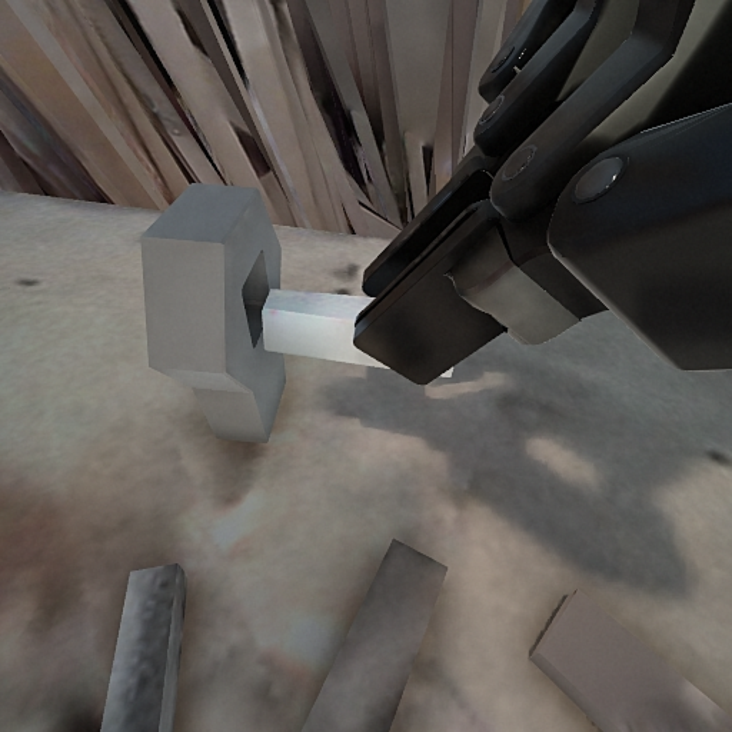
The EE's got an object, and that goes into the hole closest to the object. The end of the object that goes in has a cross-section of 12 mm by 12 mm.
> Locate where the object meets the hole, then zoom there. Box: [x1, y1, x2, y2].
[140, 140, 410, 410]
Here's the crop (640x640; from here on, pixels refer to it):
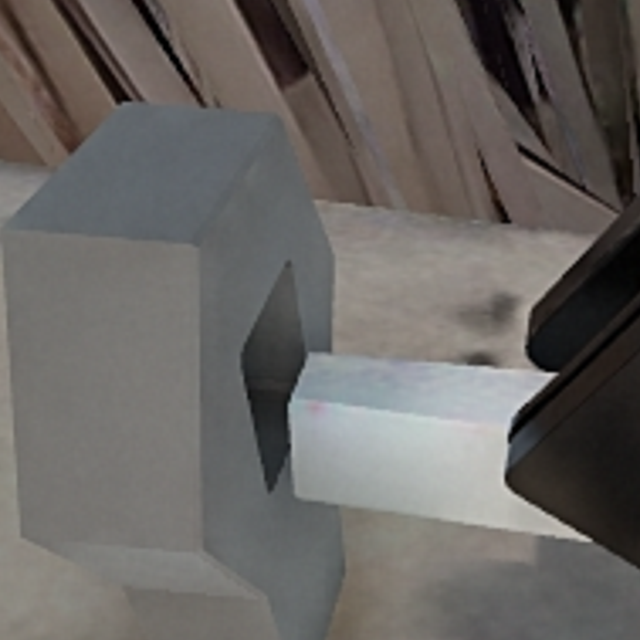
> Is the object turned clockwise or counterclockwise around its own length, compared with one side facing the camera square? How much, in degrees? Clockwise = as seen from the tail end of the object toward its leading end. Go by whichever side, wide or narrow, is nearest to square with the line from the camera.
30° counterclockwise
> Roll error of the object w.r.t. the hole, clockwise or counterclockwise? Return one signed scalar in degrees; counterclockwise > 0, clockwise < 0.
-10
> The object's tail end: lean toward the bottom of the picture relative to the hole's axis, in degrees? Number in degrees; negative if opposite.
+1
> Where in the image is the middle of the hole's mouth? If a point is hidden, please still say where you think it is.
x=279, y=377
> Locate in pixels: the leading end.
x=296, y=424
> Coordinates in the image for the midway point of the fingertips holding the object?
x=595, y=447
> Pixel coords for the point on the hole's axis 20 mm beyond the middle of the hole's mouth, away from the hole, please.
x=483, y=394
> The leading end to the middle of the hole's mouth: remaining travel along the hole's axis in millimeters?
1 mm
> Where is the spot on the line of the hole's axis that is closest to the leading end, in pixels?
x=288, y=377
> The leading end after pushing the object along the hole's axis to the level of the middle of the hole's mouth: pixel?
x=288, y=423
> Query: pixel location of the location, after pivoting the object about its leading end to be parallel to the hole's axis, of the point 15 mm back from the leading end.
x=443, y=436
